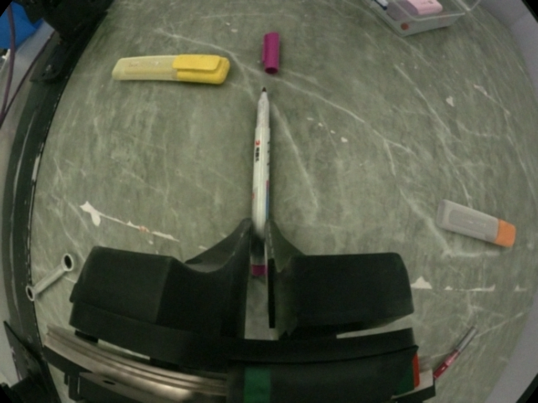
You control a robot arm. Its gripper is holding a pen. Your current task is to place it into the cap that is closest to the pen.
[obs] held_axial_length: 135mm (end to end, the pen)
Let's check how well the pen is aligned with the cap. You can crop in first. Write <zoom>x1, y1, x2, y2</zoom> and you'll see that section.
<zoom>210, 30, 310, 130</zoom>
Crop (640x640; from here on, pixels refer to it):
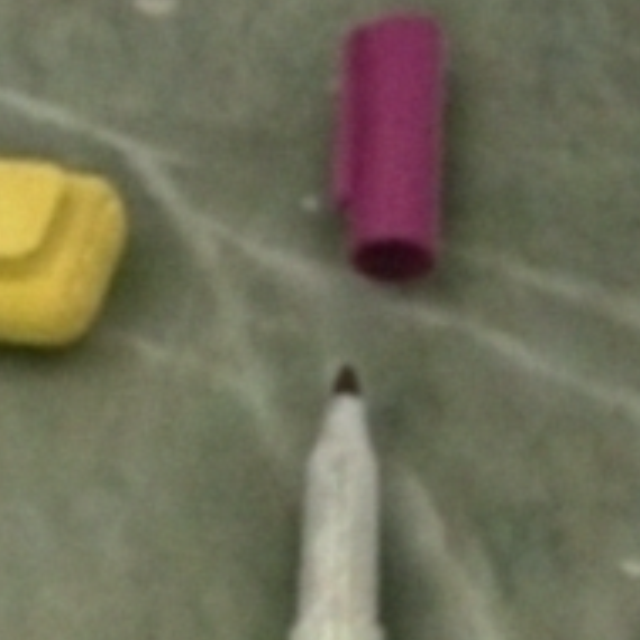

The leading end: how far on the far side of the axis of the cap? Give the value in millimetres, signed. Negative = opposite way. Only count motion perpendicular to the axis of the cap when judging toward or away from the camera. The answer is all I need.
-1.6

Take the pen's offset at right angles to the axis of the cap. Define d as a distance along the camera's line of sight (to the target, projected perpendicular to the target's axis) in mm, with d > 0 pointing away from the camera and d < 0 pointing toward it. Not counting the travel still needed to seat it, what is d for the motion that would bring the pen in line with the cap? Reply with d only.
1.6

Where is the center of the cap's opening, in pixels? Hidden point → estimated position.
[392, 260]

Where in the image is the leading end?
[347, 364]

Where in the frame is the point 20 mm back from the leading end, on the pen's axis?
[341, 510]

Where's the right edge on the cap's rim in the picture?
[430, 262]

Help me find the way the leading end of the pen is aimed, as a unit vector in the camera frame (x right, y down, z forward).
[0.03, -1.00, 0.06]

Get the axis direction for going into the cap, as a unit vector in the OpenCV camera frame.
[0.03, -1.00, 0.05]

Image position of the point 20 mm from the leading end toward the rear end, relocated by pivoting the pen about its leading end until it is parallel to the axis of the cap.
[340, 511]

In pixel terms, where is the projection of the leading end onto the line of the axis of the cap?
[388, 373]

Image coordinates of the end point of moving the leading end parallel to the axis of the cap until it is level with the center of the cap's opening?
[352, 252]
